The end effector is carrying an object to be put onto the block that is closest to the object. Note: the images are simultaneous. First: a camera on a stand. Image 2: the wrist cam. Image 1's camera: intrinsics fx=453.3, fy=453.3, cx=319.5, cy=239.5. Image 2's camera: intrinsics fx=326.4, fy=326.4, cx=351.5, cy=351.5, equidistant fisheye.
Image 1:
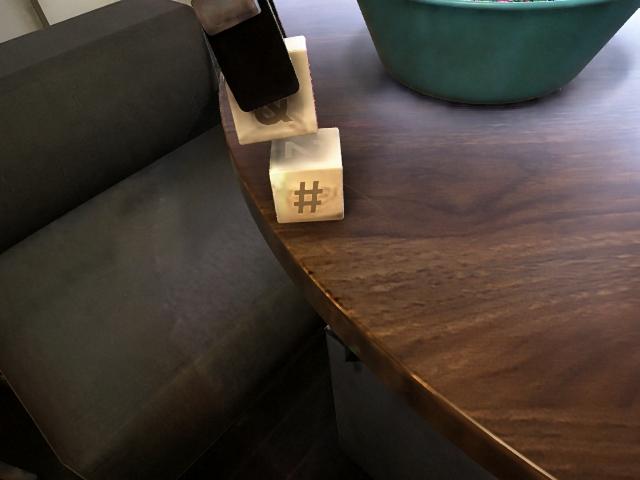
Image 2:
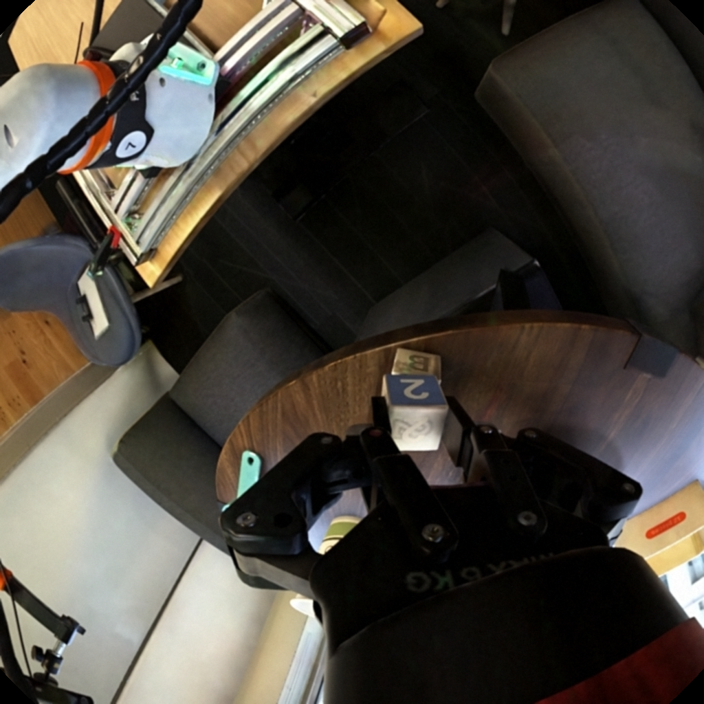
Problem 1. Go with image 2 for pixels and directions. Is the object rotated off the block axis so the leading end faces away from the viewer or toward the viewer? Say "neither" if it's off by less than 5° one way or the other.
neither

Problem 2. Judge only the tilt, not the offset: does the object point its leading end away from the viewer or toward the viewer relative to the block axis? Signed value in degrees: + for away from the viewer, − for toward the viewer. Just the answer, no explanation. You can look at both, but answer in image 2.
3.3

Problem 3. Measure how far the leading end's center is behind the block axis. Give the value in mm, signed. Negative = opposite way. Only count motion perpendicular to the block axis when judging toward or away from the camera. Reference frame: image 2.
-9.2

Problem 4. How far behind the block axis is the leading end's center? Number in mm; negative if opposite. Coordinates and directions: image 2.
-9.2

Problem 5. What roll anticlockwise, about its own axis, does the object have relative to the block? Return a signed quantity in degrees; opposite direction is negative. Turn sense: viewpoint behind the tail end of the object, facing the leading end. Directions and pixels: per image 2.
2.8

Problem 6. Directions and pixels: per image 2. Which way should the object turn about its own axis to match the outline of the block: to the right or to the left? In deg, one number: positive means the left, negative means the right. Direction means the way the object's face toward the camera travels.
-2.8

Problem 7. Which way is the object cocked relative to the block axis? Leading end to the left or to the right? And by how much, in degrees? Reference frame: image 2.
left, 13.3°

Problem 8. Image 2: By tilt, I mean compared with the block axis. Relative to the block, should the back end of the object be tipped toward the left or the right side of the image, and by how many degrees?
Toward the left side, 13.3 degrees

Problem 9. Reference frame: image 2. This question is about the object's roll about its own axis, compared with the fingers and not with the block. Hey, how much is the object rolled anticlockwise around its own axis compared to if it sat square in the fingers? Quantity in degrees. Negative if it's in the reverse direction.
-1.2

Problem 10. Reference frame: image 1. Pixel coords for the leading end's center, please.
[279, 126]

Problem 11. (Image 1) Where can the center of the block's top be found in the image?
[305, 147]

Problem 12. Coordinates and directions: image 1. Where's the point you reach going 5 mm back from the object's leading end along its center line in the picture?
[277, 114]

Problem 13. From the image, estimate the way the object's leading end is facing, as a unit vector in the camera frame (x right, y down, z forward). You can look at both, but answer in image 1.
[0.14, 0.83, 0.54]

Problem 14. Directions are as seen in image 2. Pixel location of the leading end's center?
[406, 396]

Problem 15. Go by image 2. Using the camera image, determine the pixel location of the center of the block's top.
[412, 395]

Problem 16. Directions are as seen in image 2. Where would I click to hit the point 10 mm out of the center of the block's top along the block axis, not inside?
[410, 405]

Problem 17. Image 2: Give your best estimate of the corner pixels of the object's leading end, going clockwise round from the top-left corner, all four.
[383, 373], [436, 374], [427, 416], [378, 416]

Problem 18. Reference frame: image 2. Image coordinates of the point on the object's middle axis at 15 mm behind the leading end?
[410, 412]

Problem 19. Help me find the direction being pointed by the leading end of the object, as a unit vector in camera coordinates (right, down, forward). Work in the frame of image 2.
[0.00, -0.46, 0.89]

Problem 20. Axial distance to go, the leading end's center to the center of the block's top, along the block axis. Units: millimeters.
13.1 mm

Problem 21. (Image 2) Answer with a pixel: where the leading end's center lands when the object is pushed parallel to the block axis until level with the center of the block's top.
[408, 382]

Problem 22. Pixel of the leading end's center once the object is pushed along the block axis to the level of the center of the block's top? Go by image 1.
[283, 154]

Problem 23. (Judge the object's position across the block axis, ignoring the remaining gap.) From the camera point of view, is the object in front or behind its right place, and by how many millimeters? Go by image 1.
In front, 2.9 mm

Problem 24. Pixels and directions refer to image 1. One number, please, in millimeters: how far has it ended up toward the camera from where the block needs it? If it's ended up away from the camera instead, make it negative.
+2.9 mm
